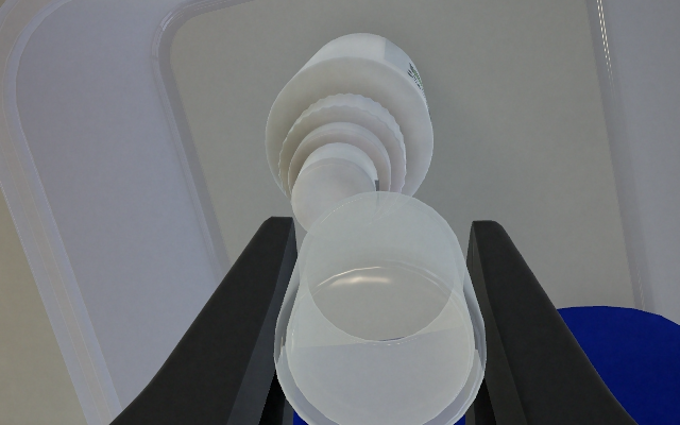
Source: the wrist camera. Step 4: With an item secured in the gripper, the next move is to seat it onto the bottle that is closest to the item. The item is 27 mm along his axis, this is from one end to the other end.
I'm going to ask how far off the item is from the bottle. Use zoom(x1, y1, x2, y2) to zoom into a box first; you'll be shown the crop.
zoom(200, 75, 550, 425)
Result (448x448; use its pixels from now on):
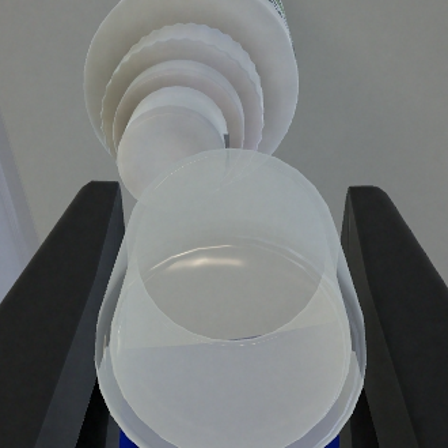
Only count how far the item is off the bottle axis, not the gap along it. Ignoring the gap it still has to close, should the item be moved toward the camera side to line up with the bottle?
Yes
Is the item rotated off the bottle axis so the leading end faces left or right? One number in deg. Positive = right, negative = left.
0
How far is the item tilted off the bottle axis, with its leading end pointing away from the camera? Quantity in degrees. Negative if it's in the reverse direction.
2
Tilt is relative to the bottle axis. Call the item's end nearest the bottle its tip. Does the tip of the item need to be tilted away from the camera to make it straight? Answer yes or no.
no
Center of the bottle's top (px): [170, 162]
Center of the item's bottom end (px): [230, 250]
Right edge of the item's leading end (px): [336, 265]
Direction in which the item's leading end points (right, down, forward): [0.05, -0.25, 0.97]
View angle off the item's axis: 19 deg
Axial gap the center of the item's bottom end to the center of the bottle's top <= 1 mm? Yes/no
No
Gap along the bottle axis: 24 mm
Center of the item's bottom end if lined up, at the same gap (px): [154, 226]
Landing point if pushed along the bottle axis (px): [233, 182]
